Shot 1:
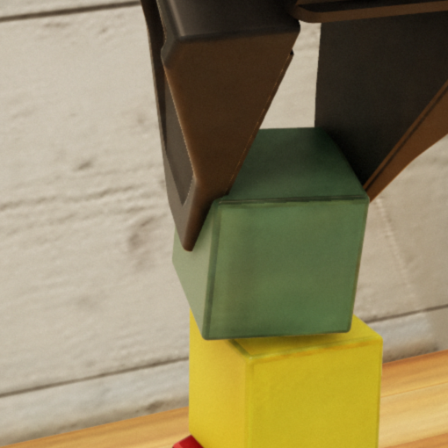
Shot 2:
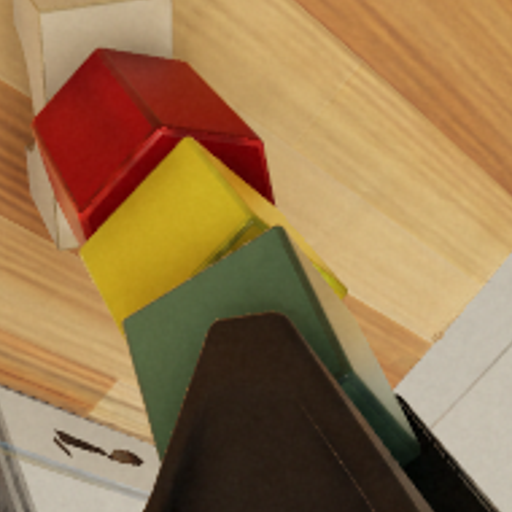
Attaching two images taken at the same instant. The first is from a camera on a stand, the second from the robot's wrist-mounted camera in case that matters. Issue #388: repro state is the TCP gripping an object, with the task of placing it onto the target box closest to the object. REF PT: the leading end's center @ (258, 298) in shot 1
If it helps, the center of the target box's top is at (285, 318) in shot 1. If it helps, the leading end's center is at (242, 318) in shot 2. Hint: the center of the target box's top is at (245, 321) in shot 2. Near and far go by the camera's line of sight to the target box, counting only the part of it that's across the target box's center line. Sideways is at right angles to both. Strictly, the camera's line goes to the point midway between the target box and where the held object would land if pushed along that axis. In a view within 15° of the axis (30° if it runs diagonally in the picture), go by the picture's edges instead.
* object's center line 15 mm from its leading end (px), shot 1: (266, 231)
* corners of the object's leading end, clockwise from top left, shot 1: (170, 262), (311, 256), (351, 335), (202, 343)
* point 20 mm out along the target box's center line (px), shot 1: (288, 222)
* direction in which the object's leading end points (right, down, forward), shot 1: [-0.08, 0.86, 0.50]
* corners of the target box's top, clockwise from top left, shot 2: (256, 216), (352, 295), (235, 410), (127, 347)
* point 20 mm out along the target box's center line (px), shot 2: (300, 398)
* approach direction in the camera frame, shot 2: [-0.42, -0.46, 0.78]
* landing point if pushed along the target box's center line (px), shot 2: (231, 302)
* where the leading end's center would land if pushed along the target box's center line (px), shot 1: (258, 319)
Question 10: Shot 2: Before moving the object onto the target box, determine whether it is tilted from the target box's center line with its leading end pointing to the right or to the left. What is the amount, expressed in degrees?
right, 10.0°
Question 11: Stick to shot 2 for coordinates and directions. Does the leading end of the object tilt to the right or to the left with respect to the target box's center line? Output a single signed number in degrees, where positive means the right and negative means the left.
+10.0
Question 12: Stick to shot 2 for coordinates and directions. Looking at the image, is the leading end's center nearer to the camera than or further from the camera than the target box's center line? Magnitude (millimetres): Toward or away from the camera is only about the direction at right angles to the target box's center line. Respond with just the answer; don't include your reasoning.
nearer, 5.4 mm
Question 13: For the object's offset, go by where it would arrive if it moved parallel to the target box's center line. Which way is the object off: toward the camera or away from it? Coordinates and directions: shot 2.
Toward the camera, 5.4 mm.
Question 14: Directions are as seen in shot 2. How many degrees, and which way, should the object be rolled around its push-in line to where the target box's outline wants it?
8.9° counterclockwise.
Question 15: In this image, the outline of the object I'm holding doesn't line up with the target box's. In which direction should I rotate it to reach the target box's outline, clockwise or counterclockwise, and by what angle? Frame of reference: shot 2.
Counterclockwise, 8.9°.
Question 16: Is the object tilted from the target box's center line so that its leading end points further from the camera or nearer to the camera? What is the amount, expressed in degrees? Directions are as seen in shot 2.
nearer, 3.0°
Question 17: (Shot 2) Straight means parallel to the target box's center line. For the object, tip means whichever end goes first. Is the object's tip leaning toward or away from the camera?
It's leaning toward the camera.
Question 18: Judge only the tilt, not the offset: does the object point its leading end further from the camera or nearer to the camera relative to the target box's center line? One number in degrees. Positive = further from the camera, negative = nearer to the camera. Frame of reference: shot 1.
+9.3
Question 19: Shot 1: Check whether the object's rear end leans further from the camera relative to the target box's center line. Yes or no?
no
